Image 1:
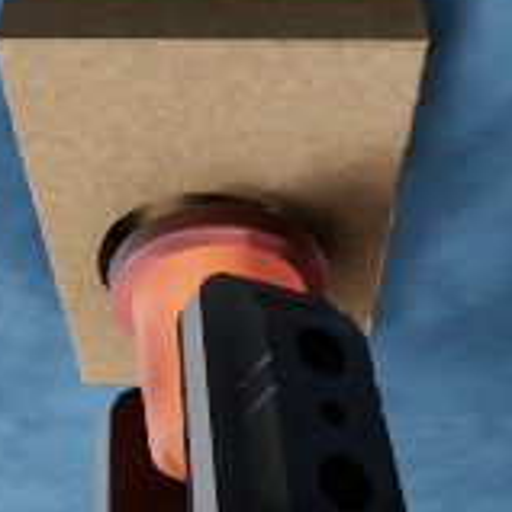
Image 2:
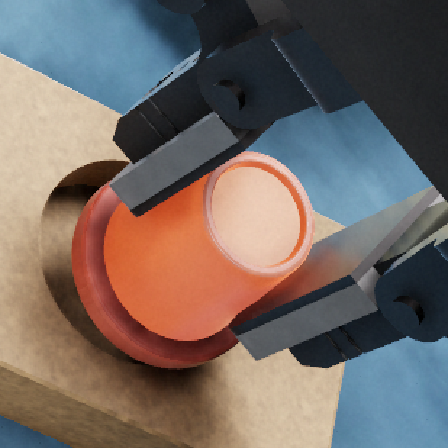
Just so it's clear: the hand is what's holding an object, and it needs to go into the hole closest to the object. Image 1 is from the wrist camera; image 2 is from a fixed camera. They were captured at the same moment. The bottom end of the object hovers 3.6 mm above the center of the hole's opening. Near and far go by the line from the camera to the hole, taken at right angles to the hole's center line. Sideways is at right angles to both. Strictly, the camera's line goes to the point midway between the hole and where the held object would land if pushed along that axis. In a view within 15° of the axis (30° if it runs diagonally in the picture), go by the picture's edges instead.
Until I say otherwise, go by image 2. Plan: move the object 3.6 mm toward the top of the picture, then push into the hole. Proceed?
No. Tilt the object's rear end 2° toward the top of the picture and 5° further from the camera, pivoting on its leading end. Then make that move, and guide it straight in.
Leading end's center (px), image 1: (217, 277)
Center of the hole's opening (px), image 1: (208, 273)
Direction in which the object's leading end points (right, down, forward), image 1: [-0.04, -0.80, 0.60]
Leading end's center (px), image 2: (161, 270)
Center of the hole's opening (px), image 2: (134, 261)
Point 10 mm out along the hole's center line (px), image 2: (166, 239)
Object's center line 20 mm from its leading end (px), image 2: (223, 234)
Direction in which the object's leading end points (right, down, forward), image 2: [-0.46, 0.26, 0.85]
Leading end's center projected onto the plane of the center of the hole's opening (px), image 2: (149, 278)
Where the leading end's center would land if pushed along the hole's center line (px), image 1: (218, 259)
